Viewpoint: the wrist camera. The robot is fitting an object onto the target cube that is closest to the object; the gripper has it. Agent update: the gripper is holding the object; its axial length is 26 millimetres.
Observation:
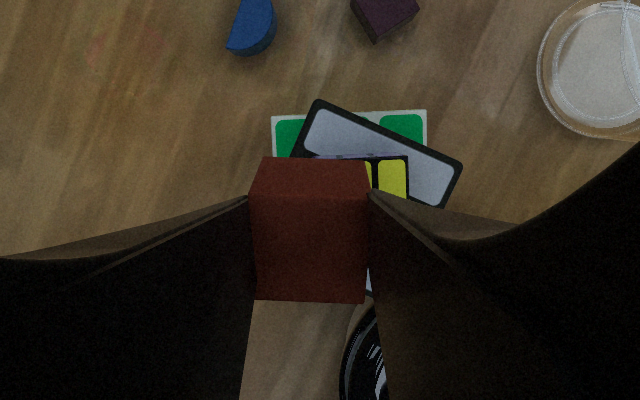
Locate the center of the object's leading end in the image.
(311, 205)

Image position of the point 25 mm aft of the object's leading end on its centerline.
(308, 250)

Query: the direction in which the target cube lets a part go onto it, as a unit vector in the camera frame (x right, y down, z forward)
[0.02, -0.13, 0.99]

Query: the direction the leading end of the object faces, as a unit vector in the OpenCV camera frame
[0.01, -0.37, 0.93]

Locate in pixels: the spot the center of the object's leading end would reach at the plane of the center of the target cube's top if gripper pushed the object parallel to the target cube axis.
(313, 198)

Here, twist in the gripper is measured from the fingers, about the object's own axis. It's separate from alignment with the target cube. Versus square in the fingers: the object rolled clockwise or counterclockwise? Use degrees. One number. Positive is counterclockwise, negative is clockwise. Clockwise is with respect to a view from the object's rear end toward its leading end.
-5.6

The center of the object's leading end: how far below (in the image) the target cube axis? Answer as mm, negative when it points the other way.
-2.7

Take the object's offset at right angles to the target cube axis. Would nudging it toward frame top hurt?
Yes

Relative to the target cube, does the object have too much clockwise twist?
Yes.

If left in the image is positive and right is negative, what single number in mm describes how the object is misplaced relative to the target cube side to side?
+12.9 mm

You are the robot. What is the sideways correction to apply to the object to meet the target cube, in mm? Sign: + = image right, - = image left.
+12.9 mm

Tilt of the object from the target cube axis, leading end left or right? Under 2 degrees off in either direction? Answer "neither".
neither

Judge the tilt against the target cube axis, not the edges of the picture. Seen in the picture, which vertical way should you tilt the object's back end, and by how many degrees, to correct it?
Up, 14.5°

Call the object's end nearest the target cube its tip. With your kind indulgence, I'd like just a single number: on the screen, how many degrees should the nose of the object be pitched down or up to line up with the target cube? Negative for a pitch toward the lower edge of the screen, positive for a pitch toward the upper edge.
-14.5°

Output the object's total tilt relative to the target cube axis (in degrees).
14.5 degrees

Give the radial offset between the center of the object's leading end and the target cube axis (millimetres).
13.2 mm
